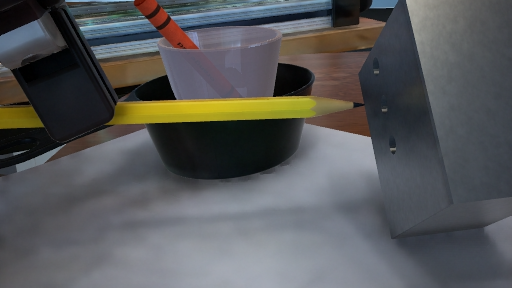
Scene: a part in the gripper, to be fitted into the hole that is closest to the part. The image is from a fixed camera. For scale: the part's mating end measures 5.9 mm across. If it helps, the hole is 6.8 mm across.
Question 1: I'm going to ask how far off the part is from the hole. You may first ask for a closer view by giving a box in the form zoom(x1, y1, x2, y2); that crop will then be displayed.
zoom(260, 10, 420, 170)
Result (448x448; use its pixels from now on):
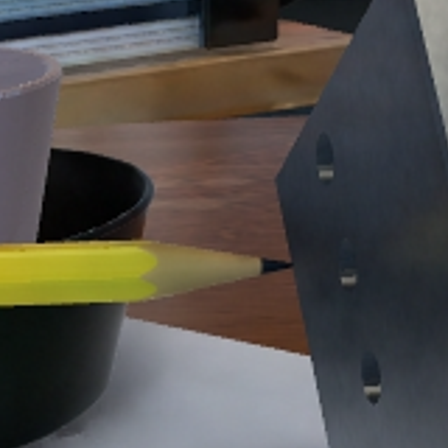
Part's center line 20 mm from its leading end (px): (135, 270)
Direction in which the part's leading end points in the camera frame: [0.99, -0.04, 0.11]
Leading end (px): (293, 265)

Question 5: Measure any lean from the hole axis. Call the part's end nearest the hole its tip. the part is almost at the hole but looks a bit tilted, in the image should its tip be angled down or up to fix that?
its tip should be angled up.

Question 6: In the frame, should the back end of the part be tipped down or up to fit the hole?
down

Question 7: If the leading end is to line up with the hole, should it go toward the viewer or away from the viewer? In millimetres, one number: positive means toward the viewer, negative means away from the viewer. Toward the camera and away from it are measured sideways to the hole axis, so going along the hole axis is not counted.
1.6
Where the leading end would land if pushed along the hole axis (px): (342, 260)
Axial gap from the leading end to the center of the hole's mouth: 6.3 mm
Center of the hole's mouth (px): (347, 265)
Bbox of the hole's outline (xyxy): [338, 238, 356, 292]
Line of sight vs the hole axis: 72°

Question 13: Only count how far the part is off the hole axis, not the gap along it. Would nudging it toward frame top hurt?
Yes

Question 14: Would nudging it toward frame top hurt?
Yes
